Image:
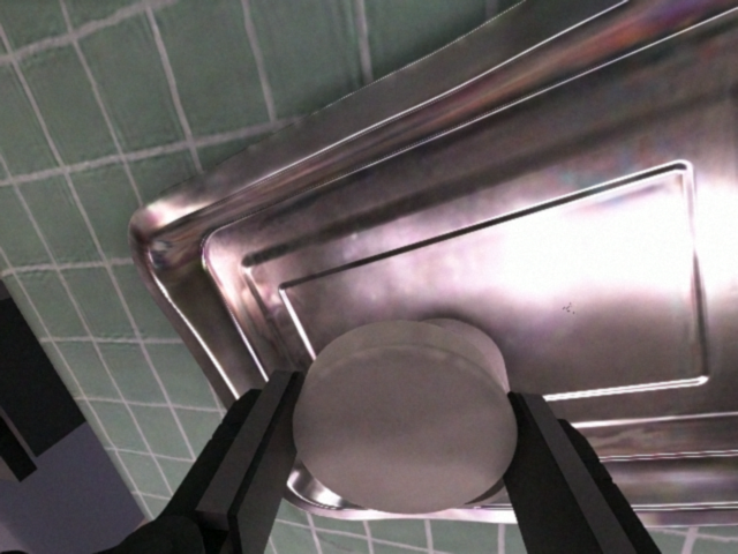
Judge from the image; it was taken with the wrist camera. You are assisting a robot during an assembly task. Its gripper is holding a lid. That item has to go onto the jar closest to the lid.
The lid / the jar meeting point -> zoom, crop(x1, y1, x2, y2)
crop(190, 154, 590, 554)
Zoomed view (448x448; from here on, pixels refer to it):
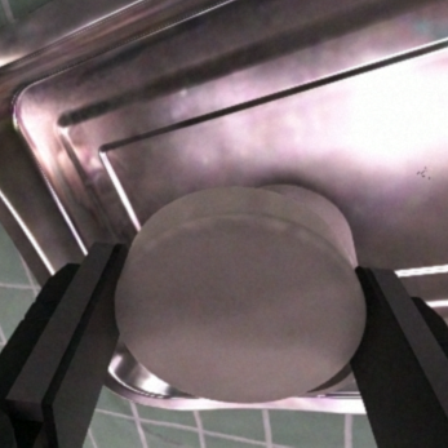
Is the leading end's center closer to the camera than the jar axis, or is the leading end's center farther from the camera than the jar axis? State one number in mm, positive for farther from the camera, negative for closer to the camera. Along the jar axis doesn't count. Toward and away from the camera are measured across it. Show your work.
Leading end at (235, 282), jar at (275, 337)
Gap along the axis ≈ 5.7 mm
Pushed straight on, it lands at (239, 266)
Its miss has a component of 61.2 px closer to the camera
Scale that way ≈ 2.85 px/mm
Offset = 61.2 / 2.85 = 21.5 mm
Answer: -21.5
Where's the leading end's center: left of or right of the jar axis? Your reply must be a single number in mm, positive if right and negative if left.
-11.8
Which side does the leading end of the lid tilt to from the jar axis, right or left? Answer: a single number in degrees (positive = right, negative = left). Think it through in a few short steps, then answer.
Leading end at (235, 282)
10 mm back along its center line: (236, 317)
If it were straight, that would be at (228, 316)
The difference has a component of 8.5 px right
At about 4.71 px/mm, that's 8.5 / 4.71 = 1.8 mm
Its back end leans asin(1.8 / 10) = 10° that way, so its leading end points left
Answer: -10
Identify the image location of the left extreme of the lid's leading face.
(126, 272)
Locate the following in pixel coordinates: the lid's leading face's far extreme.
(227, 359)
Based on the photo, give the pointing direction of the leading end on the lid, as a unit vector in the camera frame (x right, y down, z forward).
[0.08, -0.37, 0.92]
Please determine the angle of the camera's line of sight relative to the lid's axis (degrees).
44
